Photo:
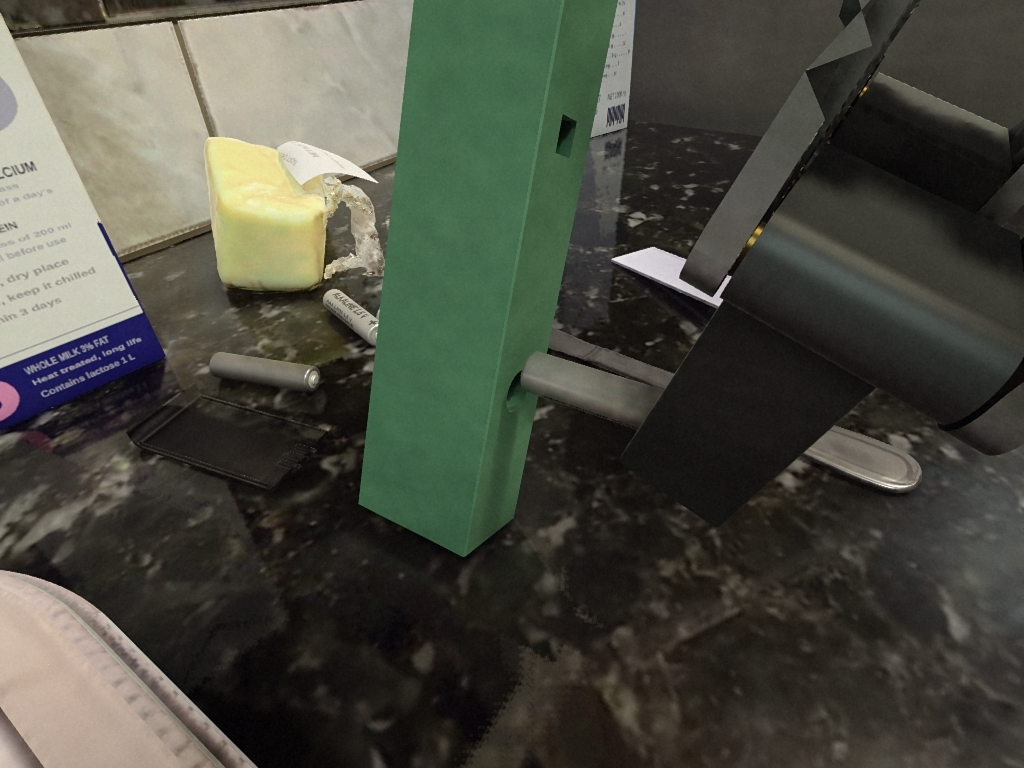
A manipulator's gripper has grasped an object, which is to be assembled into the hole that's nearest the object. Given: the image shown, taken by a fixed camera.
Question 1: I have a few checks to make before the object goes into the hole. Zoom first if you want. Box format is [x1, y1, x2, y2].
[450, 230, 690, 470]
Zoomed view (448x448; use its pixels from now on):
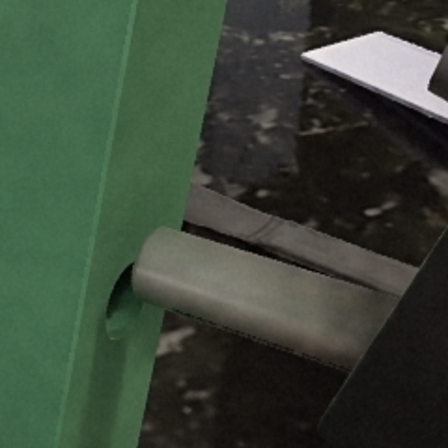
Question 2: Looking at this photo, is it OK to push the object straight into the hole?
No. Move the object 0.6 cm toward the bottom of the picture and 0.5 cm further from the camera. Then push it straight in.
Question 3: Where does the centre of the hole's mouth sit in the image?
x=126, y=300
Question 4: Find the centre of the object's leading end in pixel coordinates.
x=147, y=262
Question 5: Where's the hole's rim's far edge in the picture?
x=142, y=305
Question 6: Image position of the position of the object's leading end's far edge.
x=162, y=267
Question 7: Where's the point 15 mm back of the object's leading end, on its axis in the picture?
x=252, y=296
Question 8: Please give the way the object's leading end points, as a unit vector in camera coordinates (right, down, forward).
[-0.86, -0.29, 0.42]
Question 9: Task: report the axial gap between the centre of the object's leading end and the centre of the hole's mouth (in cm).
0.3
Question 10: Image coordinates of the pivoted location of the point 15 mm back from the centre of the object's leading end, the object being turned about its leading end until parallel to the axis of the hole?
x=252, y=296
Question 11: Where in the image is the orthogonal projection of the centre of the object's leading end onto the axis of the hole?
x=147, y=308
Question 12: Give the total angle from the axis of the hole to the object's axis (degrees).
0
